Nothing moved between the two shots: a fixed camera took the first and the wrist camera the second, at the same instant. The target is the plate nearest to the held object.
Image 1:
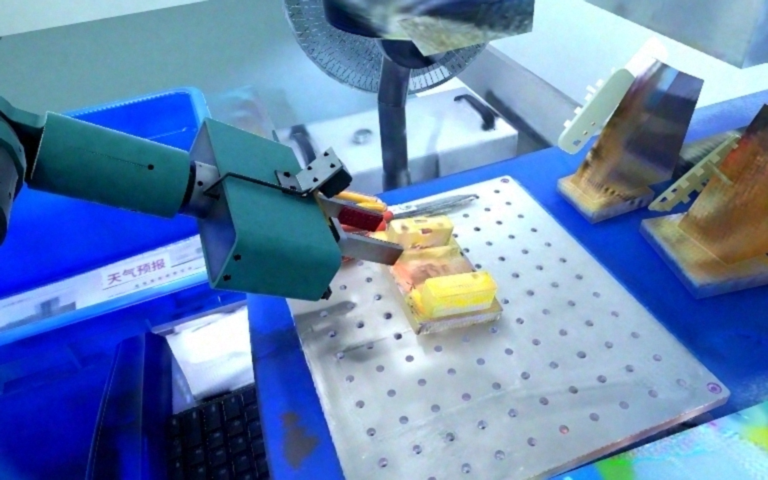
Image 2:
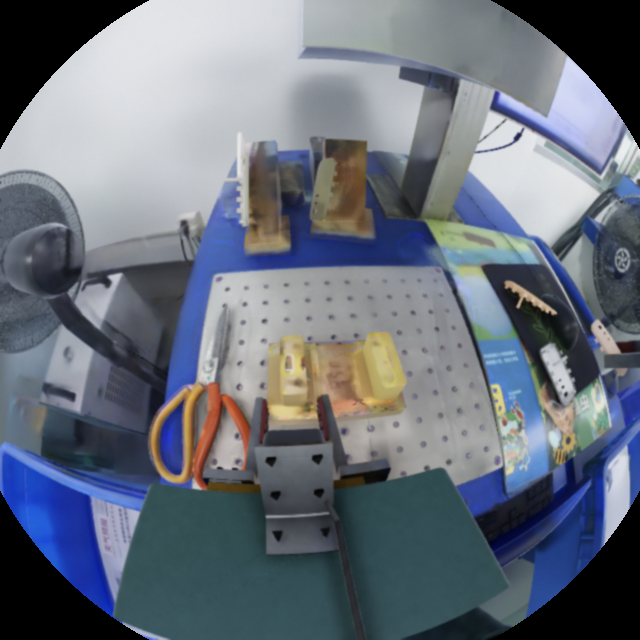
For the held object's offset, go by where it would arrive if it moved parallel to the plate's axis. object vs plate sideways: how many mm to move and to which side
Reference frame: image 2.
9.9 mm, right
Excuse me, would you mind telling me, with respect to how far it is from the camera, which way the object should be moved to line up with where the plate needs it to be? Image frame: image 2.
Farther from the camera
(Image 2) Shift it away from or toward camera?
Away
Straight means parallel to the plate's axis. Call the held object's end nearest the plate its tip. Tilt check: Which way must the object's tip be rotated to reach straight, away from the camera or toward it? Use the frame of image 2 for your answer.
The tip must be rotated 13° away from the camera.
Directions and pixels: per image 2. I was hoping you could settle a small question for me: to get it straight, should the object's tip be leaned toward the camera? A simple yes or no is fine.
No
